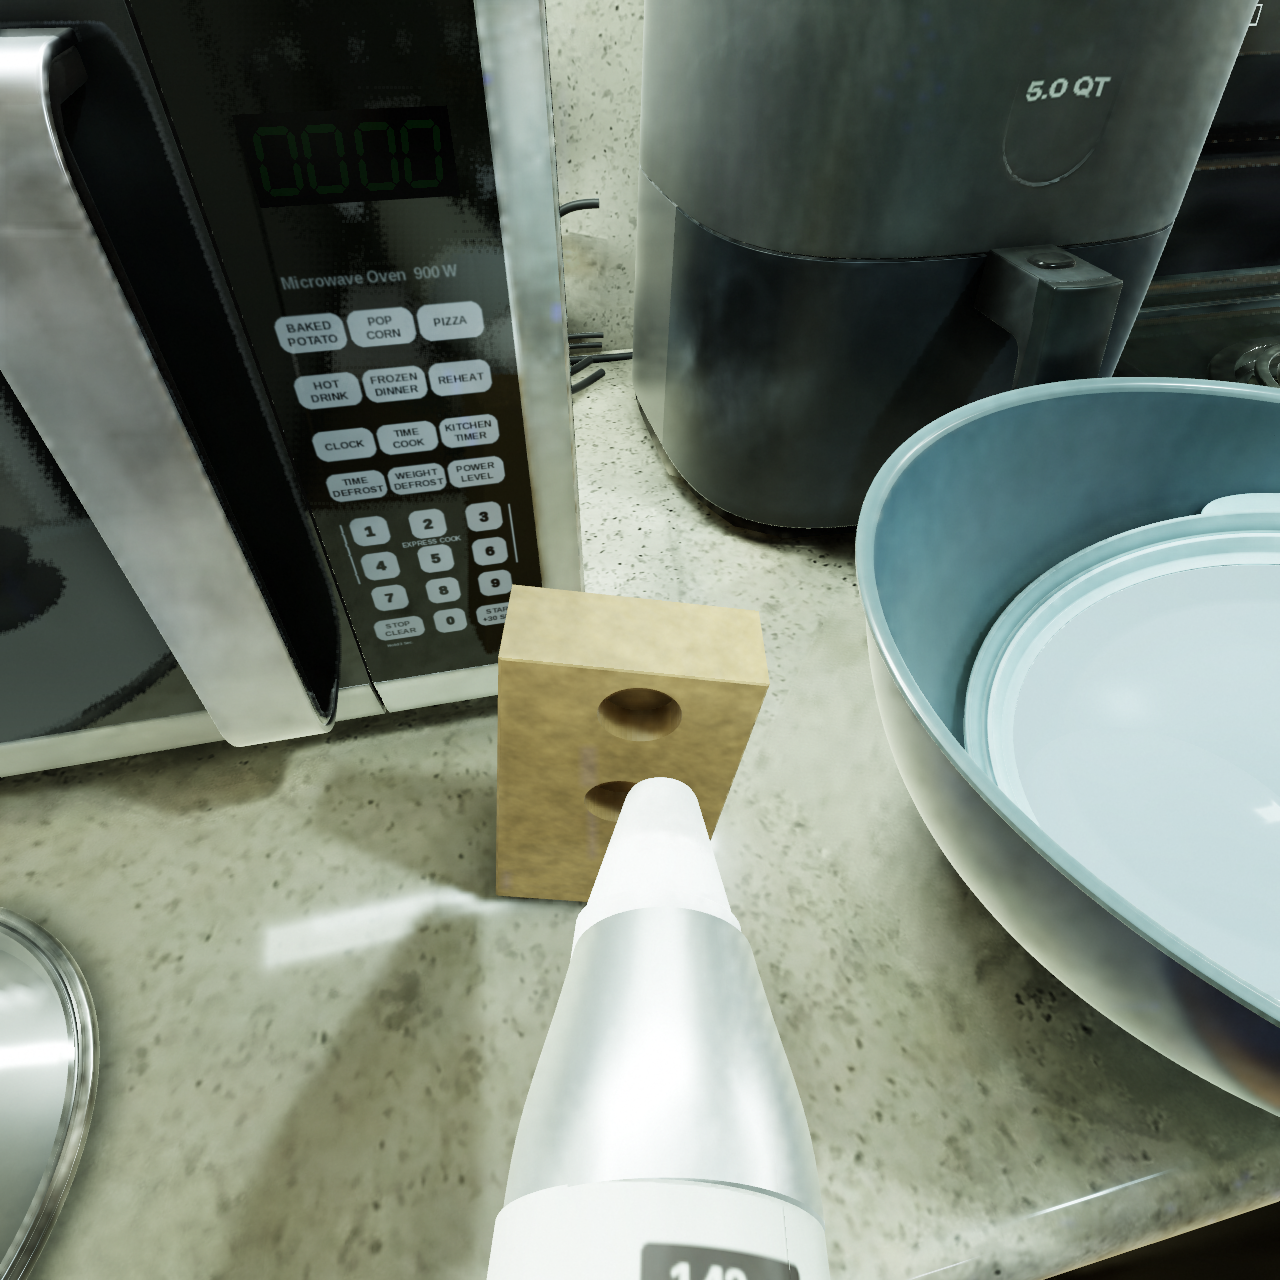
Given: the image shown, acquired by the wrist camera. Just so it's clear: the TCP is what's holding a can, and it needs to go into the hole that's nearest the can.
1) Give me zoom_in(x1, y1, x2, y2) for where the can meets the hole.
zoom_in(350, 580, 940, 1170)
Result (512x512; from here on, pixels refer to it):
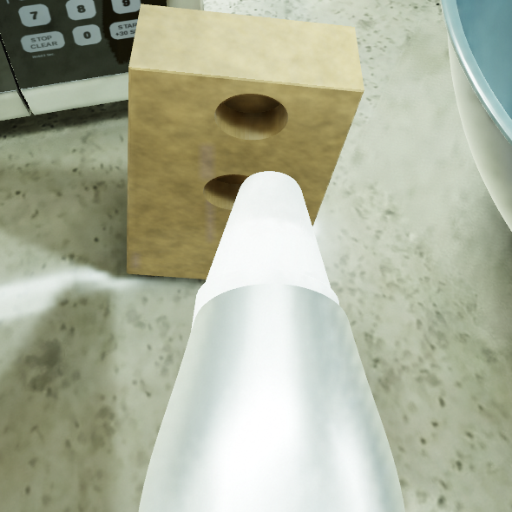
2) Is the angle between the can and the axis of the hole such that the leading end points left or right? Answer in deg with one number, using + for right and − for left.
+1.6
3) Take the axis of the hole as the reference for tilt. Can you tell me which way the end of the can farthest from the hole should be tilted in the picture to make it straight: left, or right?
Right
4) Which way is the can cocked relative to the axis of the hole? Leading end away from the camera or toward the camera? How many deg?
Away, 6.1°
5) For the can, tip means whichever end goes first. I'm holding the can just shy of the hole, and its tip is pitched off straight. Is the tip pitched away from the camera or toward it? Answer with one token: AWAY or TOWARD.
AWAY
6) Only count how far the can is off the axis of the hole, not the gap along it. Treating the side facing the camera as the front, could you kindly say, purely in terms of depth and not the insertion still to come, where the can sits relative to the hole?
Behind it
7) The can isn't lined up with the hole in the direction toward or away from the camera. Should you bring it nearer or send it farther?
Nearer
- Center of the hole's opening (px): (251, 117)
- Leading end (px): (270, 185)
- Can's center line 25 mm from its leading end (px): (269, 258)
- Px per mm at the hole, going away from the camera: 2.0
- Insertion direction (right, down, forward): [0.01, -0.70, 0.72]
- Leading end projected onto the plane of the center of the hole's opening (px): (269, 124)
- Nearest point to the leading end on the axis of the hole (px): (250, 178)
